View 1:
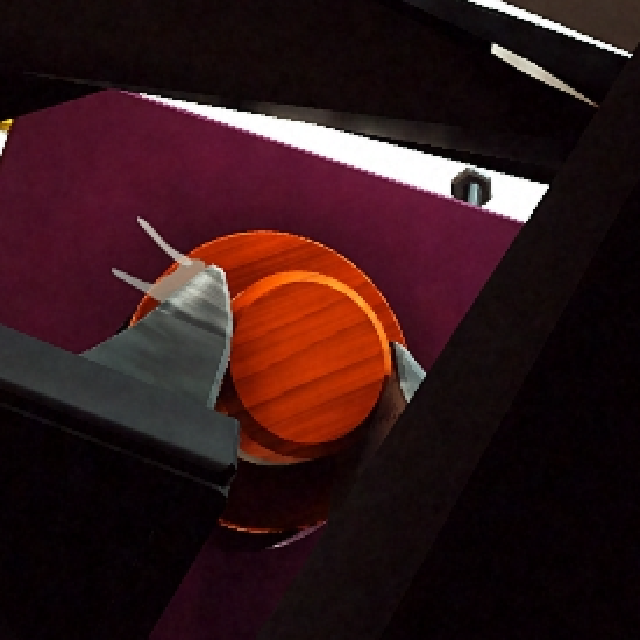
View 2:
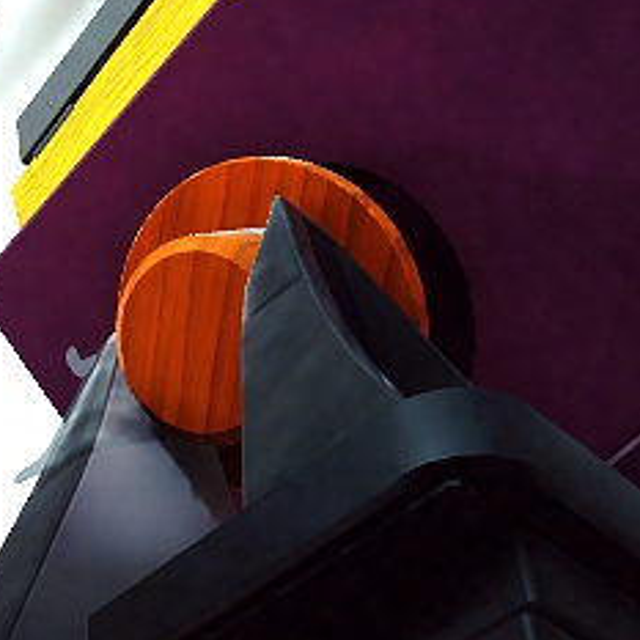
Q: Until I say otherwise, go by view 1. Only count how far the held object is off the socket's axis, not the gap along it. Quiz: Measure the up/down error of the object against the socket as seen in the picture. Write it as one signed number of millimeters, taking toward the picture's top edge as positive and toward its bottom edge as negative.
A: +1.3 mm
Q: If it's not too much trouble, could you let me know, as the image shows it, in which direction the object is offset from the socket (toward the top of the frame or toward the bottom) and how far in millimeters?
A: Toward the top of the frame, 1.3 mm
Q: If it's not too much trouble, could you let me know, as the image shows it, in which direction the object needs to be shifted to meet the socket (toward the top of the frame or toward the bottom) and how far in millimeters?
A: Toward the bottom of the frame, 1.3 mm
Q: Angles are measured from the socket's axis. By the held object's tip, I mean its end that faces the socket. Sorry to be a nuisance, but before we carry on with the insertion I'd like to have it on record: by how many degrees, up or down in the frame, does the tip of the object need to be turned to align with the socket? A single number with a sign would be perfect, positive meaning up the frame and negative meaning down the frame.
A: -2°
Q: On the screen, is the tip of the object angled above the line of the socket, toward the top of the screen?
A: Yes
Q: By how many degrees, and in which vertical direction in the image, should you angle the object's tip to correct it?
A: 2° down
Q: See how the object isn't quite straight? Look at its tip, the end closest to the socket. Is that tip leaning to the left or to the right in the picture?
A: Left
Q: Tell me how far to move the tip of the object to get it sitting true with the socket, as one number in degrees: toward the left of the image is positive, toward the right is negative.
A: -3°
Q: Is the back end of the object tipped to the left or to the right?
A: right
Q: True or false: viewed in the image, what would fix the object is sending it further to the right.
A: False
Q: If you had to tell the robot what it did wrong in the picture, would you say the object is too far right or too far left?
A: I'd say it's too far right.
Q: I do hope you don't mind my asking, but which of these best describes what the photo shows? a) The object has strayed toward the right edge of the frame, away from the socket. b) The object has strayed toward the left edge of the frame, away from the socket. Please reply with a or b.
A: a
